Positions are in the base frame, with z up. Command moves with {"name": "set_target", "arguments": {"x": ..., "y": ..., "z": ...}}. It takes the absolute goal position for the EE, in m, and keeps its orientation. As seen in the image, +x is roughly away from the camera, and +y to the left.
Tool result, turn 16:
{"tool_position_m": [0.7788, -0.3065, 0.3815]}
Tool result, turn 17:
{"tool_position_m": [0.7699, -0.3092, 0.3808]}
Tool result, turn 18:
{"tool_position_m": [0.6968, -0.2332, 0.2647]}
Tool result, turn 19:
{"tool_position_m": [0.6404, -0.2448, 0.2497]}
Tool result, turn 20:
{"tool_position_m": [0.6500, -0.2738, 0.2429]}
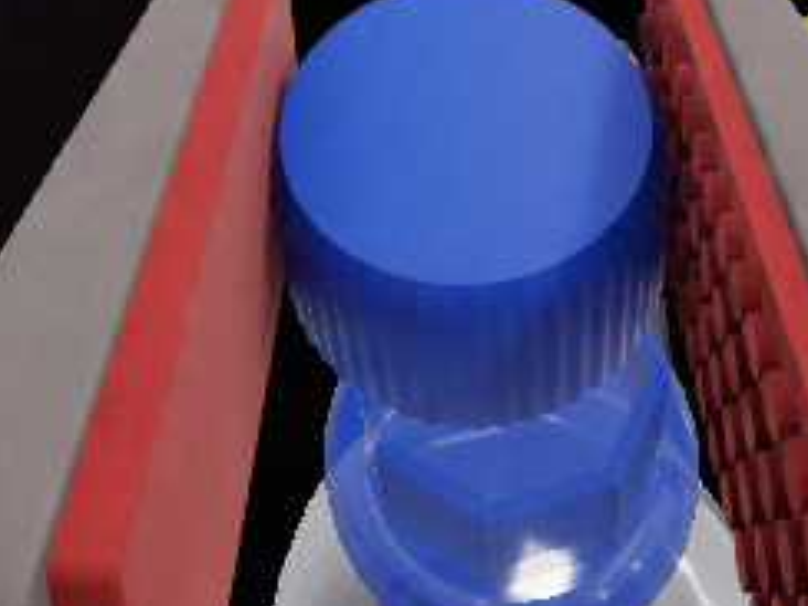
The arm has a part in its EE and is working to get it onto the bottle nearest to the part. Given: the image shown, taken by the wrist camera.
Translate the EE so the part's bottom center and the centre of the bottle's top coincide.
{"name": "set_target", "arguments": {"x": 0.6424, "y": -0.2762, "z": 0.2397}}

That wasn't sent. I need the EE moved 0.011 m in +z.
{"name": "set_target", "arguments": {"x": 0.6500, "y": -0.2738, "z": 0.2539}}
